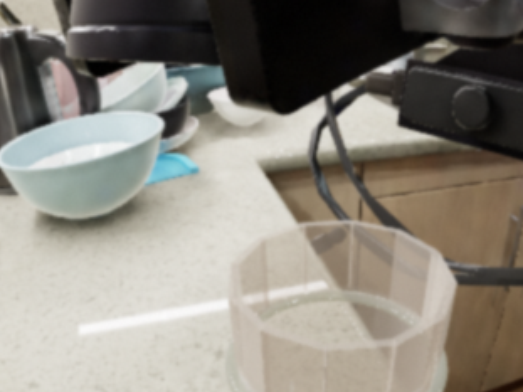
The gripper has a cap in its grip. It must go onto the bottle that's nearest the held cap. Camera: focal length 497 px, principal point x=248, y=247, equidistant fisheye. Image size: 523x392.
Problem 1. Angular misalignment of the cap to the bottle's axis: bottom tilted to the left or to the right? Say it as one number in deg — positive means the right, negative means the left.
-9
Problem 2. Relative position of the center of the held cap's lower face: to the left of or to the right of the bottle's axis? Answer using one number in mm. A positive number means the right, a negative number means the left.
-18.8
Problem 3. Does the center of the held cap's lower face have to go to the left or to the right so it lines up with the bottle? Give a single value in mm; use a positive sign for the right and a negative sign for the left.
18.8
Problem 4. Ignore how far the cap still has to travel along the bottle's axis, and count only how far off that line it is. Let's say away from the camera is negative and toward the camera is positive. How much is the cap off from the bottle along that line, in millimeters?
-10.7 mm
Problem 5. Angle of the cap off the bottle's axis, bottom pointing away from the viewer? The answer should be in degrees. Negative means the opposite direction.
-7
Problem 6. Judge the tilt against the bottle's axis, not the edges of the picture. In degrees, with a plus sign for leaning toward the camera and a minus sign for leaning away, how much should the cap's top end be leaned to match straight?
+7°
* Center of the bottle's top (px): x=341, y=273
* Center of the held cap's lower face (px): x=206, y=60
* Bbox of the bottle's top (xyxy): [228, 219, 455, 351]
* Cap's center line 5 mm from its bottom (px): x=208, y=27
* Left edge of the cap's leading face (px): x=75, y=56
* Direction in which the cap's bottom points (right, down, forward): [-0.09, 0.91, 0.40]
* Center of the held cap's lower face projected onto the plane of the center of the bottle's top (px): x=224, y=243
